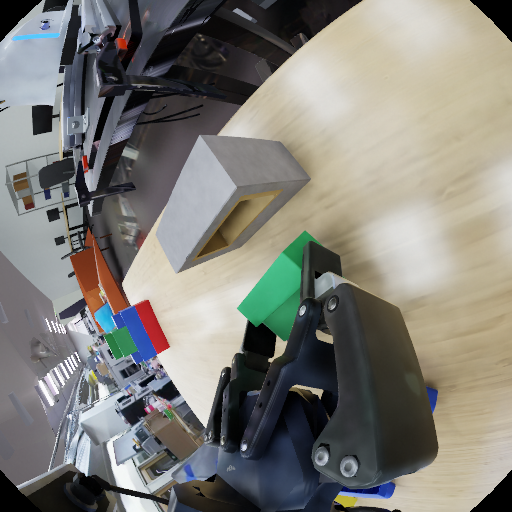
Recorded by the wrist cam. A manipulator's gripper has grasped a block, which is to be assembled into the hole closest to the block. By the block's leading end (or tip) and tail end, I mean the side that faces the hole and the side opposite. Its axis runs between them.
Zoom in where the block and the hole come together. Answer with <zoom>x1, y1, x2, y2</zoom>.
<zoom>180, 150, 380, 350</zoom>
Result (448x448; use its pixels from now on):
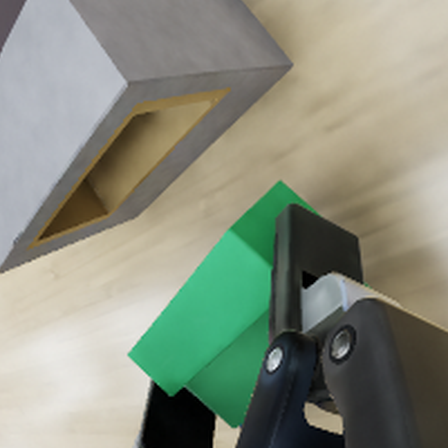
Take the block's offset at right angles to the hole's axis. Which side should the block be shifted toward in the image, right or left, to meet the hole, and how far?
Left, 3.5 mm
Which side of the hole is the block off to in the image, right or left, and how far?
Right, 3.5 mm
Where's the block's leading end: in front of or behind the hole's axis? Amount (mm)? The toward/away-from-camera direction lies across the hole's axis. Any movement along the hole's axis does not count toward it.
Hard to tell from this view: probably between 11.0 mm in front and 1.0 mm in front. A closer look or another angle would help.
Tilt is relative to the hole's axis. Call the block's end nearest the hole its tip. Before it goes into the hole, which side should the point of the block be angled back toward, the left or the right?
It should be angled back toward the right.
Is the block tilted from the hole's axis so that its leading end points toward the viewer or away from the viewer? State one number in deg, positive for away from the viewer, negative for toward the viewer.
1
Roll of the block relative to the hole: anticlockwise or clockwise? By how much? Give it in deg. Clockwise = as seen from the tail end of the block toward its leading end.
0°
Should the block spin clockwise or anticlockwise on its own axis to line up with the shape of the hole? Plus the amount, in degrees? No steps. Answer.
0°
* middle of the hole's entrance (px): (119, 174)
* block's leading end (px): (197, 274)
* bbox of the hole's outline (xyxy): [35, 98, 217, 242]
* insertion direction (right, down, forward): [-0.54, -0.83, 0.13]
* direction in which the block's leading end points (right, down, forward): [-0.73, -0.66, 0.14]
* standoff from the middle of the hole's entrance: 37.0 mm
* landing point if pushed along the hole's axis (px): (128, 166)
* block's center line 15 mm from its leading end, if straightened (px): (227, 319)
